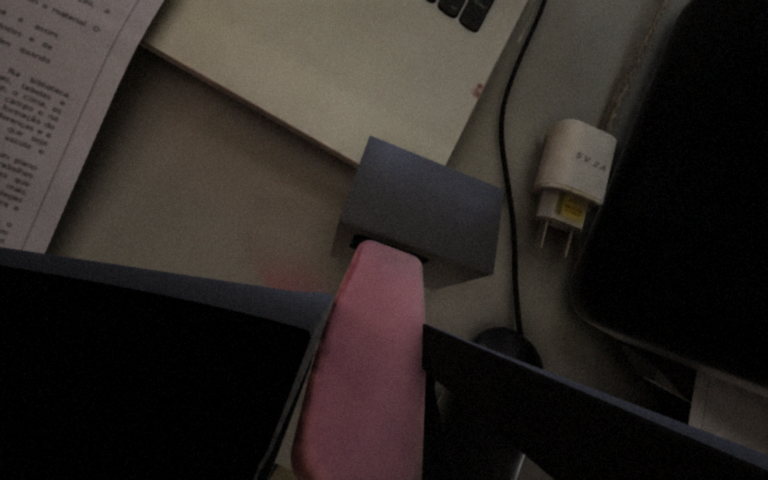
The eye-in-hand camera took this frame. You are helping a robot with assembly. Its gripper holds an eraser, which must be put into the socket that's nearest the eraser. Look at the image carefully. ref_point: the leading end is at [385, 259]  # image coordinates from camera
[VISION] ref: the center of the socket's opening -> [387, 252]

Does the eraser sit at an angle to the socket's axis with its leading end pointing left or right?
Left

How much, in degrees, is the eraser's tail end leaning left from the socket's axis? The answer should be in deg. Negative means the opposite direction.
-5

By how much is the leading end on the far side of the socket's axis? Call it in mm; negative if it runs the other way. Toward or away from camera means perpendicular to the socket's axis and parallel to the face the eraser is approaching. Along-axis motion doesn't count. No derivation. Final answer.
-7.3

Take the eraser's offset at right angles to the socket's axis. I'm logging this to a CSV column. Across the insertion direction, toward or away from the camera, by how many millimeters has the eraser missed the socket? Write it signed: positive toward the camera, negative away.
7.3

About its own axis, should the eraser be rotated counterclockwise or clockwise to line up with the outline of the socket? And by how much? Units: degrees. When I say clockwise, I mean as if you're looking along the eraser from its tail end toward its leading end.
1° counterclockwise

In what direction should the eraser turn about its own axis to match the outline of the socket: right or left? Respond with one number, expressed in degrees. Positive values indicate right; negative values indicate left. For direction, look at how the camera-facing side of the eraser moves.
-1

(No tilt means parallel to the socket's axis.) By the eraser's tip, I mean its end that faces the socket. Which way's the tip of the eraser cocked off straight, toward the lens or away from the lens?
Away

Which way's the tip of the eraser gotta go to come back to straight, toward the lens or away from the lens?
Toward

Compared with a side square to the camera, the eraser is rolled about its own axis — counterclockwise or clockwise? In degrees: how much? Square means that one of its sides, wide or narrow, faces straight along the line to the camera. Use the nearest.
14° clockwise
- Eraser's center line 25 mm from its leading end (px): [374, 324]
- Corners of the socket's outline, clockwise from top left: [355, 232], [431, 259], [413, 269], [348, 247]
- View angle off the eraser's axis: 49°
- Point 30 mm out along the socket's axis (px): [364, 333]
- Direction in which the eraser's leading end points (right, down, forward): [0.13, -0.69, 0.71]
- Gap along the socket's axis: 4.8 mm
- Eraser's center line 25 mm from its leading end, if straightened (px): [364, 332]
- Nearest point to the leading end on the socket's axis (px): [384, 264]
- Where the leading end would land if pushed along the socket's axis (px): [388, 246]
